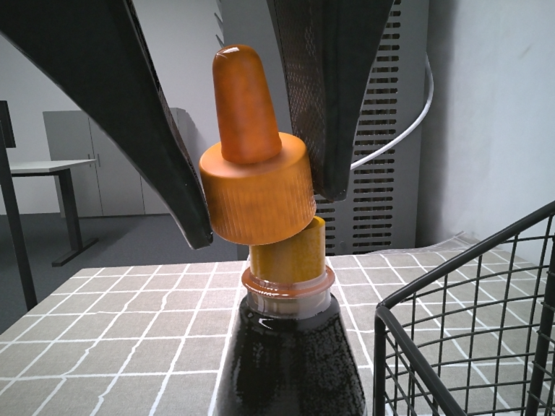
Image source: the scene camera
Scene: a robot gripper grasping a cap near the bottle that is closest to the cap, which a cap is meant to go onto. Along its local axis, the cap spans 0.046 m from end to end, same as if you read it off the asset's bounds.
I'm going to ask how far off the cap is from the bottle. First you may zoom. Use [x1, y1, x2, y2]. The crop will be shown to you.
[70, 0, 410, 340]
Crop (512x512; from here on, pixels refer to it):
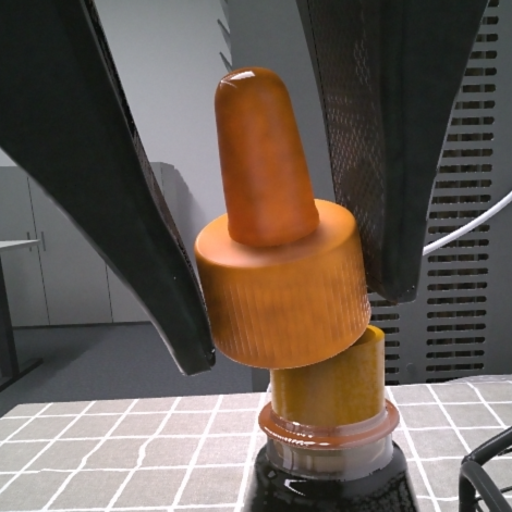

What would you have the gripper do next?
Tilt the cap's upper end 5° right and 21° to the far side, pivoting on its bottom. Shift the cap 7 mm right and 8 mm to the far side. Then slide it straight on.
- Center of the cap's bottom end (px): (290, 318)
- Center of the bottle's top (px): (326, 334)
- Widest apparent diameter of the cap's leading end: 161 px
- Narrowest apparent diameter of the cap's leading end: 90 px
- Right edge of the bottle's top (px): (384, 332)
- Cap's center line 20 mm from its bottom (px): (275, 226)
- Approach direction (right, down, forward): [0.03, 0.97, 0.22]
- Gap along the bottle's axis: 6 mm
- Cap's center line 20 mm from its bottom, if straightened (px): (286, 216)
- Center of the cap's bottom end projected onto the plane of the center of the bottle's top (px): (292, 346)
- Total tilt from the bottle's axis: 22°
